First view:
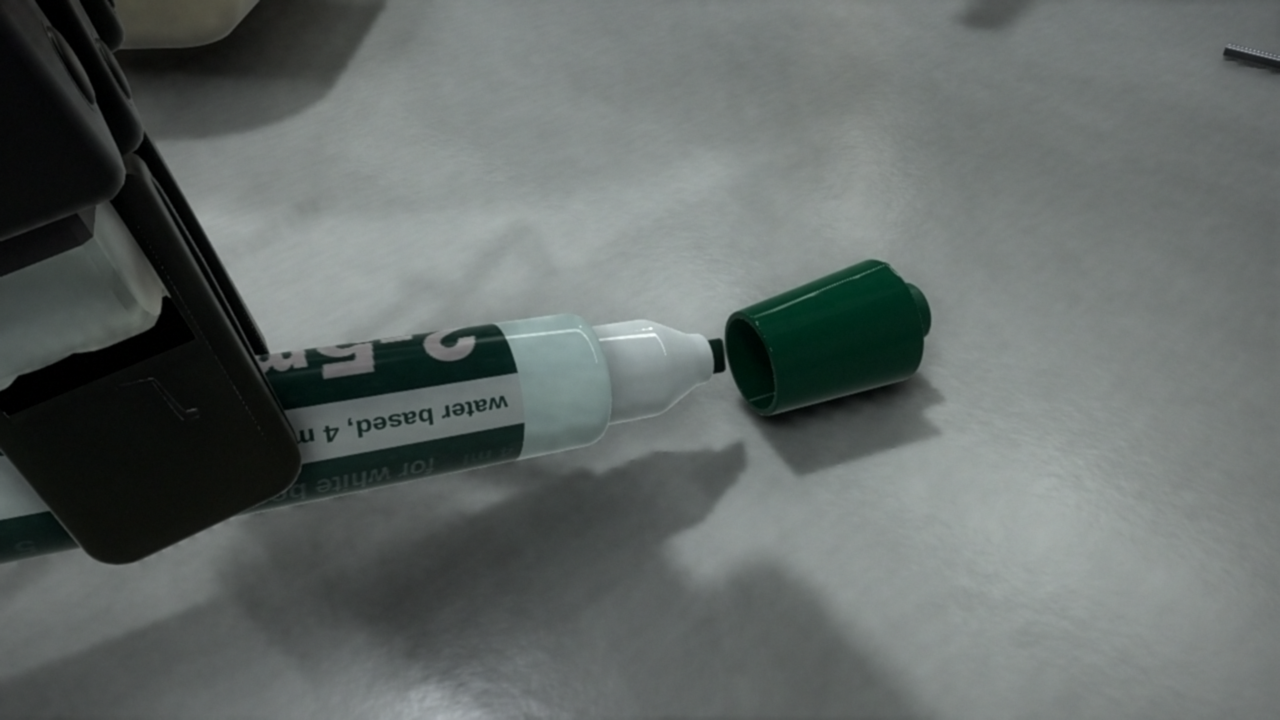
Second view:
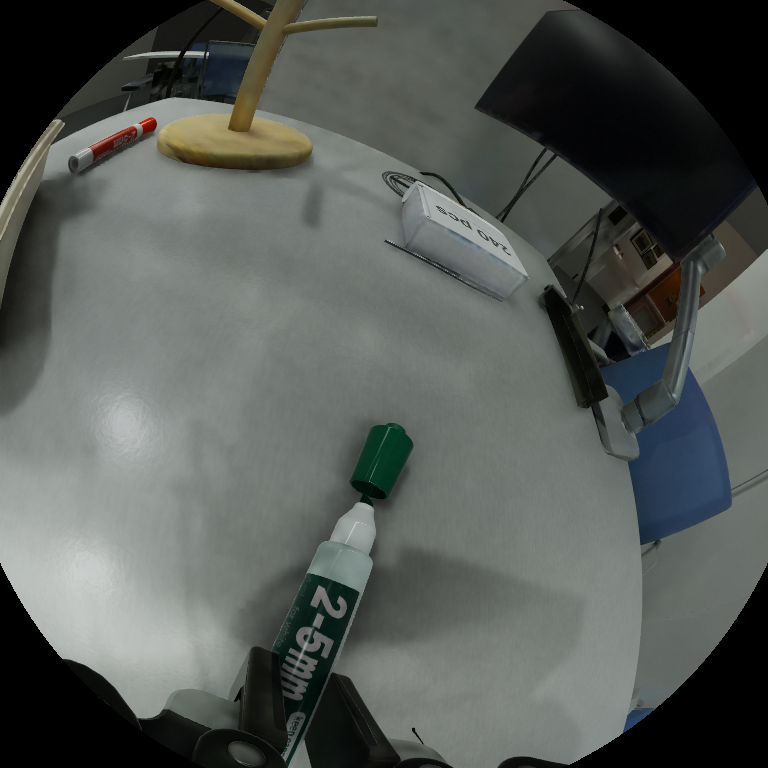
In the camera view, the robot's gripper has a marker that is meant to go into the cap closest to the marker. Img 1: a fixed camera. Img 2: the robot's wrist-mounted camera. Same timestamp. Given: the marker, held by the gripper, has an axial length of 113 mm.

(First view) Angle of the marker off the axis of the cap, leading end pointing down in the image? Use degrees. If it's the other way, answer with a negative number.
7

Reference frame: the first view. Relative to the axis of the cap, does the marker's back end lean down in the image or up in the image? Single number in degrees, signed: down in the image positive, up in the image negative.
-7

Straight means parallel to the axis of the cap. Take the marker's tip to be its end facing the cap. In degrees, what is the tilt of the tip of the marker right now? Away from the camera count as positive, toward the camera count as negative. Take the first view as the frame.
+6°

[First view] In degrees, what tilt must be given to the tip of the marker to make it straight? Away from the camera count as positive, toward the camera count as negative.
-6°

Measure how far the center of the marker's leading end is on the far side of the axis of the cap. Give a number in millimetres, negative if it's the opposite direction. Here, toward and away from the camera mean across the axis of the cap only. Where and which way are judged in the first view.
-1

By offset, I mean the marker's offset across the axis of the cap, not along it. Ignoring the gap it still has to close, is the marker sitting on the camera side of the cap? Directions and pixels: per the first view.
Yes

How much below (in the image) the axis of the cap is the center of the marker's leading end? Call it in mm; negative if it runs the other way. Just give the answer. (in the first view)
-2

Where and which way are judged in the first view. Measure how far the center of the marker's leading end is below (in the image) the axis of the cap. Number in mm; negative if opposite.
-2
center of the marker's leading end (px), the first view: (728, 353)
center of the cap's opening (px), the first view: (749, 364)
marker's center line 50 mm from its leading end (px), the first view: (366, 414)
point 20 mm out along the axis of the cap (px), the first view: (621, 406)
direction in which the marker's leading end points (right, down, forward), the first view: [0.90, -0.15, 0.40]
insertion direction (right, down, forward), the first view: [0.91, -0.28, 0.31]
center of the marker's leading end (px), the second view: (366, 495)
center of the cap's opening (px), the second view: (368, 490)
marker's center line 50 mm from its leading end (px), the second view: (310, 632)
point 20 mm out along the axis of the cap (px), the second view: (346, 539)
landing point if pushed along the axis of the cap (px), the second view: (369, 487)
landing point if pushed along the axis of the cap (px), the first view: (747, 346)

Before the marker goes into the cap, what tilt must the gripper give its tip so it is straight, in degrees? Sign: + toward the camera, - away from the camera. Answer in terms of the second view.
+9°

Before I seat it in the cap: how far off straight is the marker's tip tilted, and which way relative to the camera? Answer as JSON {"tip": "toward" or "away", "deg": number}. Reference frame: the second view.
{"tip": "away", "deg": 9}
